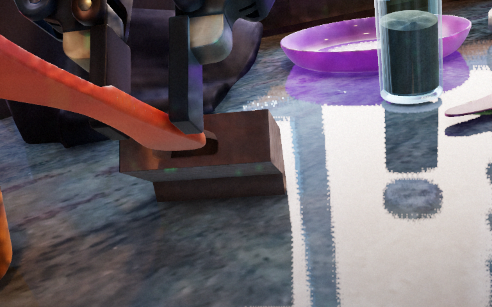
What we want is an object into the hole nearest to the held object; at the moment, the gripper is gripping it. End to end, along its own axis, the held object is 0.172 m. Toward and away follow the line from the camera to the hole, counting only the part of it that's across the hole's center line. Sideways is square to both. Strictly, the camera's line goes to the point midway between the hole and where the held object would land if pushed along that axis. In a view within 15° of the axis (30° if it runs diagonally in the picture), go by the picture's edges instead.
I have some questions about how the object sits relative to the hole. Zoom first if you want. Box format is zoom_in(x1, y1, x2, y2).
zoom_in(60, 30, 260, 230)
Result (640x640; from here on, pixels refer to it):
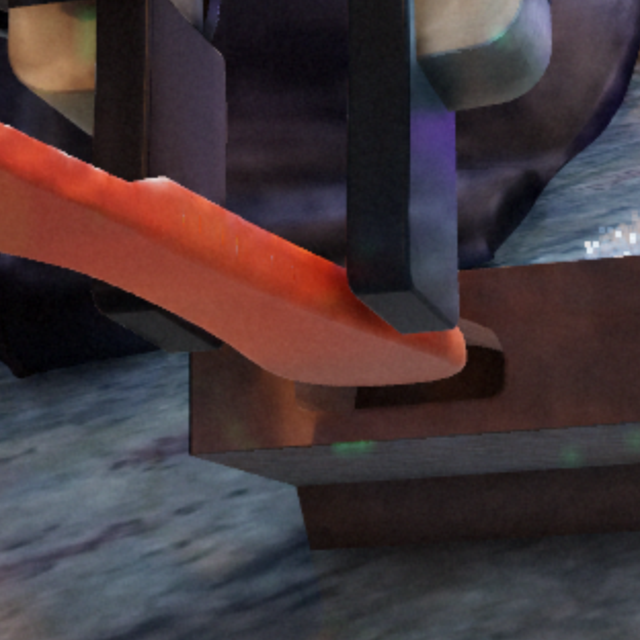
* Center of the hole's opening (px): [398, 357]
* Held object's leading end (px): [401, 355]
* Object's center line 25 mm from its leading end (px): [340, 327]
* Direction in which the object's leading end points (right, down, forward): [0.18, 0.11, 0.98]
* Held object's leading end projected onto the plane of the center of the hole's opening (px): [403, 357]
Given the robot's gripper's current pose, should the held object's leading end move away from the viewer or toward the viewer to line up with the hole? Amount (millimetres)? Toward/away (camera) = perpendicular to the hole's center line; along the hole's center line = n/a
0.7 mm away
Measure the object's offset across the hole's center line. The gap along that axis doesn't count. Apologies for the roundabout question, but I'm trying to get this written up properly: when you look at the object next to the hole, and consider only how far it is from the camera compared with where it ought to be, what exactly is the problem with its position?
It's too close to the camera
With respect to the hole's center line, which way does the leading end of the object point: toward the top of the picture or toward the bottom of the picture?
Up
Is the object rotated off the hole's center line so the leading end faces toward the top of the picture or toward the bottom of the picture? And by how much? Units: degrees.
2.1° up
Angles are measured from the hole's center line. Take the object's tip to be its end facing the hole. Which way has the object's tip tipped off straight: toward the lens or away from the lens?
Away from the lens, by 2.2°.
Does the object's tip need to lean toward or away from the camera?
It needs to lean toward the camera.
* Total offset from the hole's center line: 0.8 mm
